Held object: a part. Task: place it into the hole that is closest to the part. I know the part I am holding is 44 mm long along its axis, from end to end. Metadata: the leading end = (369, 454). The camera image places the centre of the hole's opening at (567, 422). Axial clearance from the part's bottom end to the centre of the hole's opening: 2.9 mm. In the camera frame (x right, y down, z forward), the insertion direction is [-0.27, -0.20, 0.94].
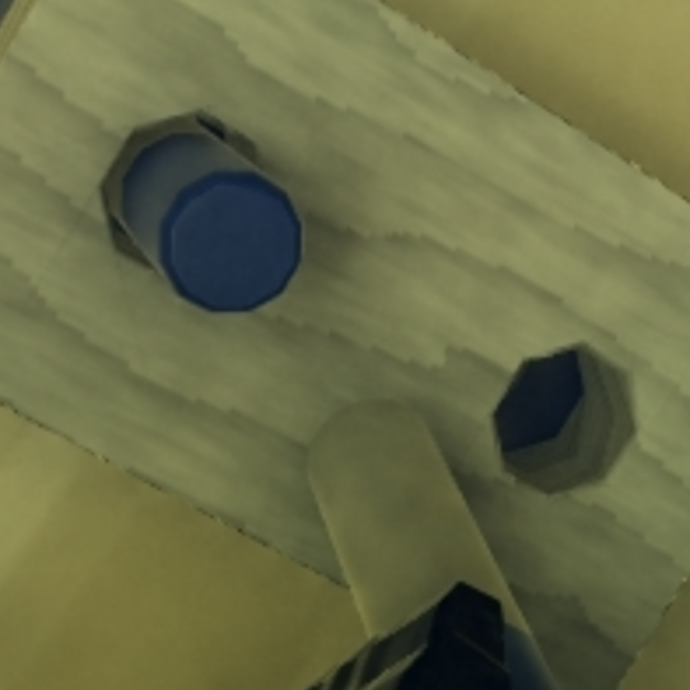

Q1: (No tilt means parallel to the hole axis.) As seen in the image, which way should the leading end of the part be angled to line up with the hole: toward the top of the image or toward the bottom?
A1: bottom

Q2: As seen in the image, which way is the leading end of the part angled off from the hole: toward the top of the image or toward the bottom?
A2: top

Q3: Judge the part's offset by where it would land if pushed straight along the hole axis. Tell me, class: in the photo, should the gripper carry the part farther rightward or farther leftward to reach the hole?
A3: It should carry it farther rightward.

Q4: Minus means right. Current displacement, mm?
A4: 15.3 mm
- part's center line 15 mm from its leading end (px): (421, 572)
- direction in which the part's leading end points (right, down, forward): [-0.23, -0.42, 0.88]
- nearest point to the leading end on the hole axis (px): (581, 433)
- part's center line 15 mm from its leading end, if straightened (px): (429, 522)
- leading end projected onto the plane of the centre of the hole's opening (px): (358, 443)
